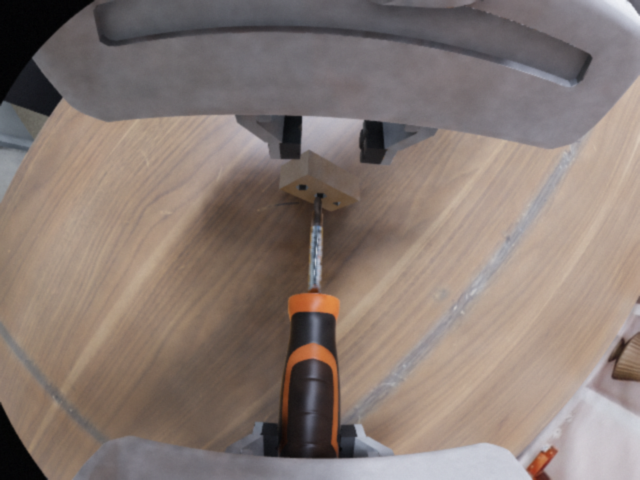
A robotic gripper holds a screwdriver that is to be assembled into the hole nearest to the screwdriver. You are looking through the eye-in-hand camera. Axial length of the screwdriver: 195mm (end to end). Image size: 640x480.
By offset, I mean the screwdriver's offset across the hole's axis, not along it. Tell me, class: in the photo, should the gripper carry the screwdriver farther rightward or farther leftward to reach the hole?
It should carry it farther rightward.
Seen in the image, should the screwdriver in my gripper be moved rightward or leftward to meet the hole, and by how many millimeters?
Rightward, 1.6 mm
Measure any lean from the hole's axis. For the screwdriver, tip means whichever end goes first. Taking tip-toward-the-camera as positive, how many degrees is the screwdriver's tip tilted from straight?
-4 degrees
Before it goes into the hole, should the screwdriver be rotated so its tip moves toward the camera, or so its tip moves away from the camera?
It should be rotated so its tip moves toward the camera.
